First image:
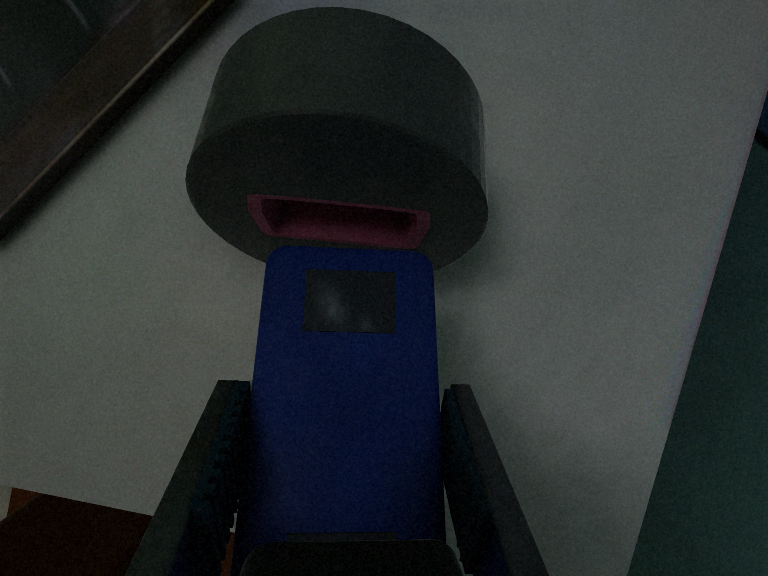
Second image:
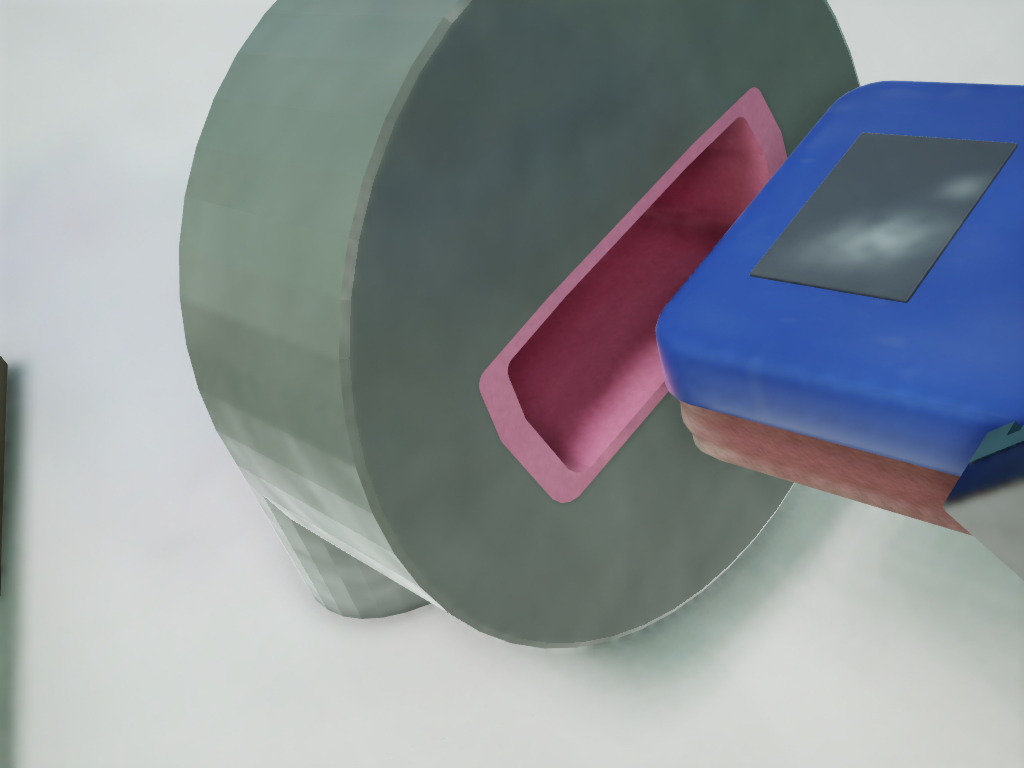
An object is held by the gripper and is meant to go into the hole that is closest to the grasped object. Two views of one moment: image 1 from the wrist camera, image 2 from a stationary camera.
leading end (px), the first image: (351, 258)
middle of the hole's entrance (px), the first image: (339, 223)
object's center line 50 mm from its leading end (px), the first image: (346, 404)
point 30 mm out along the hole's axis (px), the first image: (330, 296)
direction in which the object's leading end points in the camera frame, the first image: [0.00, -0.93, 0.37]
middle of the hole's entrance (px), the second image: (659, 294)
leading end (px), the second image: (764, 262)
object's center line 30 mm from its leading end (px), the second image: (978, 296)
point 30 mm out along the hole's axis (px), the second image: (833, 335)
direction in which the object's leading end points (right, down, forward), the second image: [-0.70, -0.20, 0.68]
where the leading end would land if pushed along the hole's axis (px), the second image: (671, 243)
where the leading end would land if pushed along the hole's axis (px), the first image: (355, 218)
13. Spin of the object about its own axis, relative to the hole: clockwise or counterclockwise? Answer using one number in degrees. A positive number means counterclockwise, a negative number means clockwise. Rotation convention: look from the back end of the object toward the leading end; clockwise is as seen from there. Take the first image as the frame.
-1
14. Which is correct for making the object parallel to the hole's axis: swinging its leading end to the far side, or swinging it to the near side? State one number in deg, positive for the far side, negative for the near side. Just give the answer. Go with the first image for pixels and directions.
+1
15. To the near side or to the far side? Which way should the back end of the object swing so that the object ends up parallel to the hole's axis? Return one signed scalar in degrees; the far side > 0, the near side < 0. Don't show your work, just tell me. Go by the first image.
-1
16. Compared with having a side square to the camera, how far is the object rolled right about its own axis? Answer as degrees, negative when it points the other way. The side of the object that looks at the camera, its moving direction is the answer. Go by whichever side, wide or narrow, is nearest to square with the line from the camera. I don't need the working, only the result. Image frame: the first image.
+1
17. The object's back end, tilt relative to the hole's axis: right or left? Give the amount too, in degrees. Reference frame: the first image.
right, 4°
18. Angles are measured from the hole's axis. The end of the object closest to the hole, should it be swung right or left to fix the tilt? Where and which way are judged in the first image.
It should be swung right.
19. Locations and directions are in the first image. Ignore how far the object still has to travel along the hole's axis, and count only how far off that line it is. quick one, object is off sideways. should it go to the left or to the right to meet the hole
to the left
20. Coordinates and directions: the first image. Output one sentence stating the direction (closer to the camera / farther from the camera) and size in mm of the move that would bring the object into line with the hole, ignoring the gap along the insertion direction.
Move it 5.1 mm farther from the camera.
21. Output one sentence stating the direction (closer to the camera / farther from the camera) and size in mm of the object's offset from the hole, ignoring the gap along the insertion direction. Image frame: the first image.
The object is 5.1 mm closer to the camera.
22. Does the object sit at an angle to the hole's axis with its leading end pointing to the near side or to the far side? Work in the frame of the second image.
near side
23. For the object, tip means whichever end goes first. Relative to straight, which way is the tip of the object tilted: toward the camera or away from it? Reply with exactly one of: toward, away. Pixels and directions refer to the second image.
toward
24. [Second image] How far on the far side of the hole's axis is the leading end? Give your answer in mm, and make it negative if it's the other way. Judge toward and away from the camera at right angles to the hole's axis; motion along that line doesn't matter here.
+0.2
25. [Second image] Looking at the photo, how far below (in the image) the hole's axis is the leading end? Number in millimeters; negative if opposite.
-7.5
